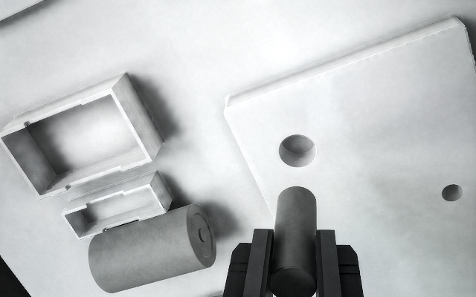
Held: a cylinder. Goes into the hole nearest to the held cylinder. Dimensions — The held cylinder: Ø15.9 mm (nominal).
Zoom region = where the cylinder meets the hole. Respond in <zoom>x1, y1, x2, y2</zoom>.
<zoom>210, 77, 430, 297</zoom>
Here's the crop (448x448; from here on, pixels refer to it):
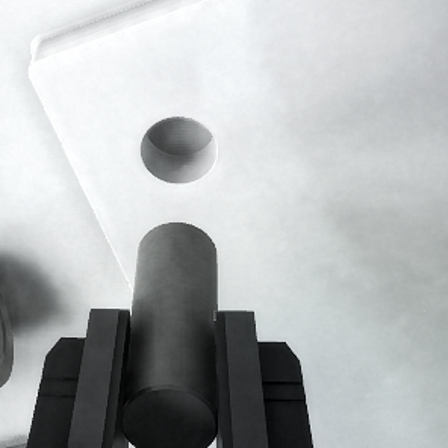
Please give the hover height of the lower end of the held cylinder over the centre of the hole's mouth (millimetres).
30.5 mm
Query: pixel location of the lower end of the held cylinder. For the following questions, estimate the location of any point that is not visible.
[177, 254]
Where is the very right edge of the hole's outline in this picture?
[216, 153]
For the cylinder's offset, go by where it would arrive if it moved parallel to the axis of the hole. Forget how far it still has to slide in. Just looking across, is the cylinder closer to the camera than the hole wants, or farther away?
farther away
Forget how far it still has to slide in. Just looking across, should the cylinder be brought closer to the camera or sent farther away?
closer
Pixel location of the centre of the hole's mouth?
[178, 151]
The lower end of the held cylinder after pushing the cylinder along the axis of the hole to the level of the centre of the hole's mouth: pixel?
[180, 180]
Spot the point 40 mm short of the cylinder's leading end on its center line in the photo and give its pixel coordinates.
[170, 386]
